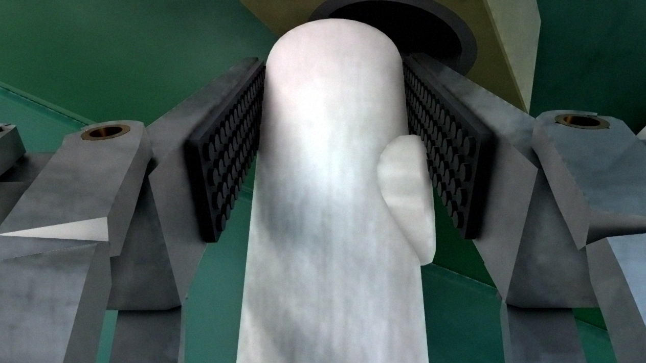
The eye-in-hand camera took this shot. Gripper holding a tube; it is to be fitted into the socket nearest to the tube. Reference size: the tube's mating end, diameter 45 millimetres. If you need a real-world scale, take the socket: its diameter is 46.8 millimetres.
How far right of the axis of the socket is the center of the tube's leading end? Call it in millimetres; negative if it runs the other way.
-16.1
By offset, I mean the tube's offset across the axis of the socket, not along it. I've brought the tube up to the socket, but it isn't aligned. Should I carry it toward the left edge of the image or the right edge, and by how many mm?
The right edge, 16.1 mm
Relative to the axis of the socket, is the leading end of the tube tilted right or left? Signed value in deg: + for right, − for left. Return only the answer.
-12
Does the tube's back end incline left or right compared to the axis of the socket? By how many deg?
right, 12°
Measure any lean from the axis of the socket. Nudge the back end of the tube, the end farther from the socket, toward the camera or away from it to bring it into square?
Away from it
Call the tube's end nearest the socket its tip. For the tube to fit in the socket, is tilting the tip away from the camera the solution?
No
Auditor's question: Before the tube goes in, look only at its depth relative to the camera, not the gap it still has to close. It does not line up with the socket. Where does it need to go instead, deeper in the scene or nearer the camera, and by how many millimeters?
Nearer the camera, 3.5 mm
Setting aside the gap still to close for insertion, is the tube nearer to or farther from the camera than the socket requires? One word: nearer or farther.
farther
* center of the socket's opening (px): [387, 50]
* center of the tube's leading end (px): [333, 66]
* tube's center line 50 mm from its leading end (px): [332, 205]
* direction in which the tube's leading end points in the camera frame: [0.02, -0.91, 0.42]
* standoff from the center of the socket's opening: 8.2 mm
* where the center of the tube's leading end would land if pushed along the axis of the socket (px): [339, 45]
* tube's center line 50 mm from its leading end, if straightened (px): [296, 209]
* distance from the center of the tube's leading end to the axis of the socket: 16.5 mm
